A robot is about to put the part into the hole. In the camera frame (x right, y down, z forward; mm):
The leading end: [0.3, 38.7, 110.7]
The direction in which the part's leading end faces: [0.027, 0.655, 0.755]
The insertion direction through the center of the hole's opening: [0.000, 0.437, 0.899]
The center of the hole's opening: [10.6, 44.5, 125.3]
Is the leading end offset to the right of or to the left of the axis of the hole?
Left
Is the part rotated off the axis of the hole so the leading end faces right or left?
Right
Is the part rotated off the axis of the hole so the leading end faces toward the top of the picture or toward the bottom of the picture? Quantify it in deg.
15.0° down
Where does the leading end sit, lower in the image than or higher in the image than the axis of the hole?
Lower
